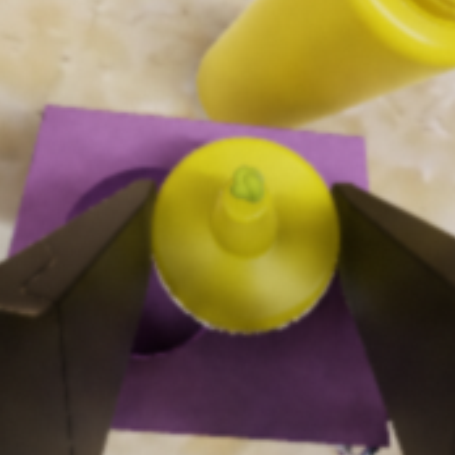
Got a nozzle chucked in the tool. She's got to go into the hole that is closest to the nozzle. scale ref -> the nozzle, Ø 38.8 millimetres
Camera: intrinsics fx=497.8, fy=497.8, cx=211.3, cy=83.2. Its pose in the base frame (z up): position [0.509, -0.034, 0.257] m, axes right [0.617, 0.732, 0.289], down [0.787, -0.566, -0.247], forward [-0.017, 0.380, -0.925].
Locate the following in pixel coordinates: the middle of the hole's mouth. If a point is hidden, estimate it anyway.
(146, 254)
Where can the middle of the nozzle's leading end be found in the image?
(243, 238)
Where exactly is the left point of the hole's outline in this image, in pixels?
(54, 252)
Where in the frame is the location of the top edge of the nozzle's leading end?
(241, 155)
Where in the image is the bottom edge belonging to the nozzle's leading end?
(246, 334)
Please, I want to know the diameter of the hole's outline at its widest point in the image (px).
192 px
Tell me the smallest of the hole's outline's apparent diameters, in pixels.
180 px
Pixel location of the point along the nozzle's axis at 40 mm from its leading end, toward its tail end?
(246, 191)
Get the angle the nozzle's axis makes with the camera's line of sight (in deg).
10°
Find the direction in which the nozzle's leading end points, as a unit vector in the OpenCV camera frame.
[0.05, 0.45, 0.89]
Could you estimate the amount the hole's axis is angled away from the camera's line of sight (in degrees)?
9°
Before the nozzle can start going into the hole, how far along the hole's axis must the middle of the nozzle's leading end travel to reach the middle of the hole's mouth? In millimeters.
Can't tell exactly from nearly end-on: probably 4 to 18 mm. A look from the side would settle it.
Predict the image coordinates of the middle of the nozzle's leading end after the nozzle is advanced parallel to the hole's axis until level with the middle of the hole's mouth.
(237, 246)
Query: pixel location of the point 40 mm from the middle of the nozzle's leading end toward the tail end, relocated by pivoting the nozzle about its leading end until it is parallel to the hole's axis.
(284, 188)
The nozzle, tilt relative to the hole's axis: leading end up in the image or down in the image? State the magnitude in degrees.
Up, 1°
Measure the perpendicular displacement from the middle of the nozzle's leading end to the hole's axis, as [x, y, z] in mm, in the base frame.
[-12.6, -17.5, -3.8]
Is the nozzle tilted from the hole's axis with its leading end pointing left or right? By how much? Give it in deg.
Right, 8°
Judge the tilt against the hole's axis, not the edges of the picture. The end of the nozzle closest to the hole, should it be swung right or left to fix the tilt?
It should be swung left.
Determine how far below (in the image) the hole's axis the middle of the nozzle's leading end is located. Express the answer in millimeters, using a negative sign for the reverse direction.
-2.1
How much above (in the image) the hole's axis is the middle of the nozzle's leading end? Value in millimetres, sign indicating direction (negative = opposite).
2.1
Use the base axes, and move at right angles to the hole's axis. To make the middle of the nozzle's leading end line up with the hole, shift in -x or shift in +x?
-x
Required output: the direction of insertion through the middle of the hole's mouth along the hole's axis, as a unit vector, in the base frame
[0.29, 0.00, -0.96]
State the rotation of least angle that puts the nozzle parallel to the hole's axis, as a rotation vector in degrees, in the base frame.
[-6, 5, -2]
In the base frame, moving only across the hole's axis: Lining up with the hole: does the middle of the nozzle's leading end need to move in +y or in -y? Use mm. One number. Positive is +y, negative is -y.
-17.5
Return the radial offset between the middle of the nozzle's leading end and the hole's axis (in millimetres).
21.9 mm
